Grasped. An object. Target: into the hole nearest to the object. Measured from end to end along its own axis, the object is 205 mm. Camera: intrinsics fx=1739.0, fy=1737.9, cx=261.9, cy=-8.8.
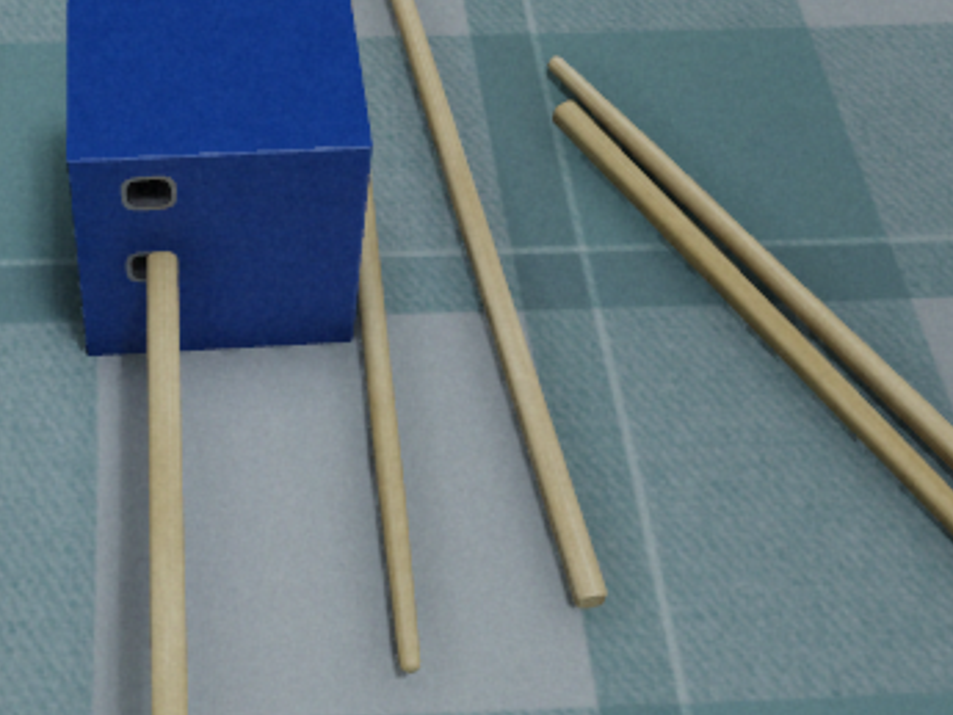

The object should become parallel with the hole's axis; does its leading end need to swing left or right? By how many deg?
1.0 degrees left
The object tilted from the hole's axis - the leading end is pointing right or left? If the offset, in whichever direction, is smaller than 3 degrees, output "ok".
ok
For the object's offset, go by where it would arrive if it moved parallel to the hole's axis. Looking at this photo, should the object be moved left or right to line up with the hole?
It should be moved left.
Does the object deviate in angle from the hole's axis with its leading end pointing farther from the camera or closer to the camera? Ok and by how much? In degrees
6.7 degrees farther
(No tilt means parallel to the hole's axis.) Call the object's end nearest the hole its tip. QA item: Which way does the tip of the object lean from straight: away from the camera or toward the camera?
The tip leans 6.7° away from the camera.
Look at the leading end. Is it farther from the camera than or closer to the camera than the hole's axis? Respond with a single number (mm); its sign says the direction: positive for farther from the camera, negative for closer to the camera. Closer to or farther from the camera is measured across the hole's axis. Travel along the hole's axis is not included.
-5
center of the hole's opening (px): (152, 266)
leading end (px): (162, 260)
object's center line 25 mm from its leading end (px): (164, 381)
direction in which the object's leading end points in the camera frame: [-0.06, -0.64, 0.77]
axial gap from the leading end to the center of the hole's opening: 2 mm
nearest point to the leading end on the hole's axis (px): (152, 278)
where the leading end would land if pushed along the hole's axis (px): (161, 249)
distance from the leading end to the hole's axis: 5 mm
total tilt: 6.8 degrees
